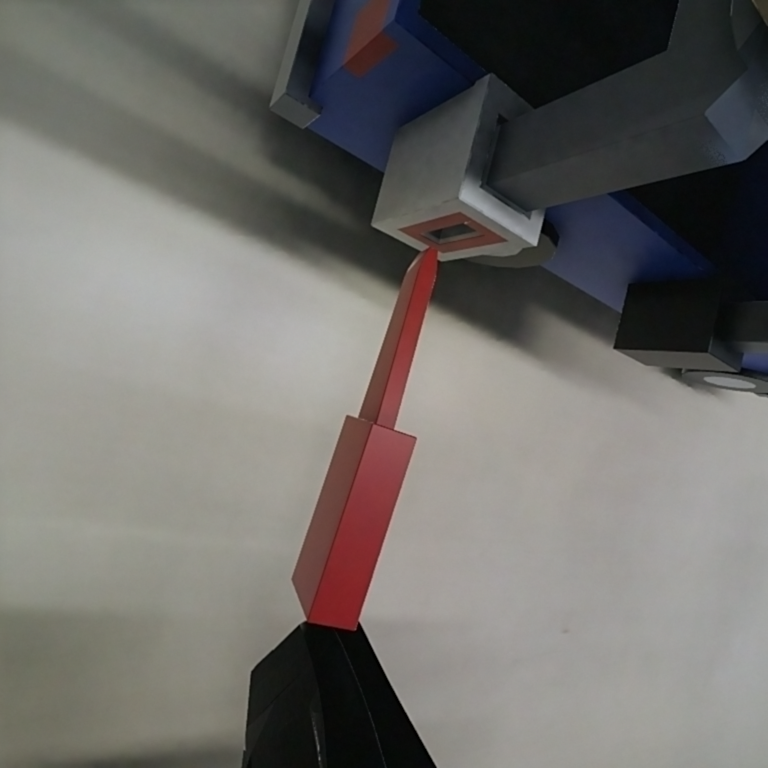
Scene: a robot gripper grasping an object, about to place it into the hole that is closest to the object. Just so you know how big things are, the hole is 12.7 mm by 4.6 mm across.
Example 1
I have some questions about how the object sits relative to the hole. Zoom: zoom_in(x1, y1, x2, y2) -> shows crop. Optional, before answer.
zoom_in(340, 150, 580, 390)
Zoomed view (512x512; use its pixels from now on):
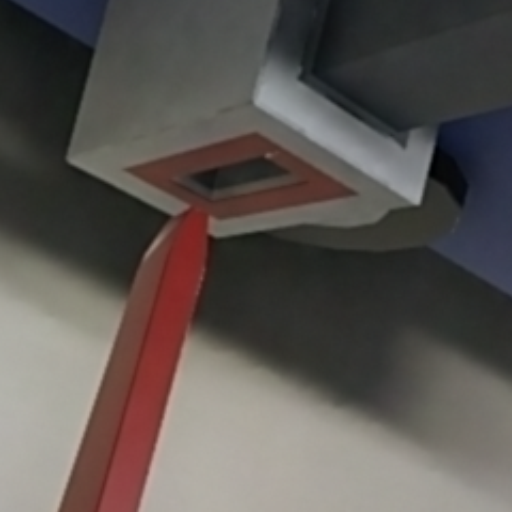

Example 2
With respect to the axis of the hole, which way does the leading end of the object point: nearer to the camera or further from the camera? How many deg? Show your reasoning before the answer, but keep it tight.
If it were straight, the object would be seen about 72° from end-on
It's seen about 70° from end-on
Its back end leans 72 - 70 = 2° nearer to the camera, so its leading end points further from the camera
Final answer: Further, 2 degrees

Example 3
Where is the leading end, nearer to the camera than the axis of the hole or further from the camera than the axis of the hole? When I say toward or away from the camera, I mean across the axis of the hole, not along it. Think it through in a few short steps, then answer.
Leading end at x=188, y=216, hole at x=236, y=180
Gap along the axis ≈ 5.8 mm
Pushed straight in, it lands at x=203, y=160
Its miss has a component of 10.8 px nearer to the camera
Scale that way ≈ 3.8 px/mm
Offset = 10.8 / 3.8 = 2.8 mm
Final answer: Nearer

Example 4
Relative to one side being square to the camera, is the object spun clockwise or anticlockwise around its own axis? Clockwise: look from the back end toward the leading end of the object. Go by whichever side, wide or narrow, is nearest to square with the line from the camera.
Clockwise

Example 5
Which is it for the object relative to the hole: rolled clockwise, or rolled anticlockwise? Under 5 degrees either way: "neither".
Anticlockwise

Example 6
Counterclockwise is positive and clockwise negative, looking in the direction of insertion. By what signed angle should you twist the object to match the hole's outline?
-16°

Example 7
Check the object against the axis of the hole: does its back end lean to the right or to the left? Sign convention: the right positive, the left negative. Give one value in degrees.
-3

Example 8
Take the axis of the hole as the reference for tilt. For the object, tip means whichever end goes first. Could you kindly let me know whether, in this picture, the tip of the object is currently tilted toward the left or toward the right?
The tip is tilted toward the right.

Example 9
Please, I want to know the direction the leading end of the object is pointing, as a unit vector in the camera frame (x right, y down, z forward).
[0.31, -0.95, 0.08]
